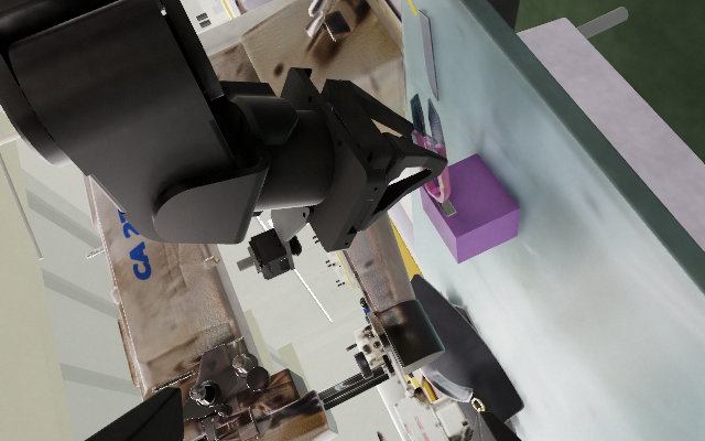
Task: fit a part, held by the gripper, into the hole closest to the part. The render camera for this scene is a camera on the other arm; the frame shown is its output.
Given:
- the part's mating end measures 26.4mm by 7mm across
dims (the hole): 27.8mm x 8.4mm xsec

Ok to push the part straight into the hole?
No. Turn the part 16° clockwise, as seen from its tail end. Shift the part 0.0033 m right and 0.0017 m farther from the camera. Then guide it straight in.

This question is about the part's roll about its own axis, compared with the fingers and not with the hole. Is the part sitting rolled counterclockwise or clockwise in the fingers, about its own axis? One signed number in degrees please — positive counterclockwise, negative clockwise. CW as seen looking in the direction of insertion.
12
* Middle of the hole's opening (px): [442, 201]
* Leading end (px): [438, 196]
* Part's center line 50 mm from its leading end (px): [430, 154]
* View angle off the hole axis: 36°
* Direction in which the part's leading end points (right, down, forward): [0.23, 0.56, 0.80]
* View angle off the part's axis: 37°
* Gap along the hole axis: 0.0104 m
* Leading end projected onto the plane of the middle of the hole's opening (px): [439, 203]
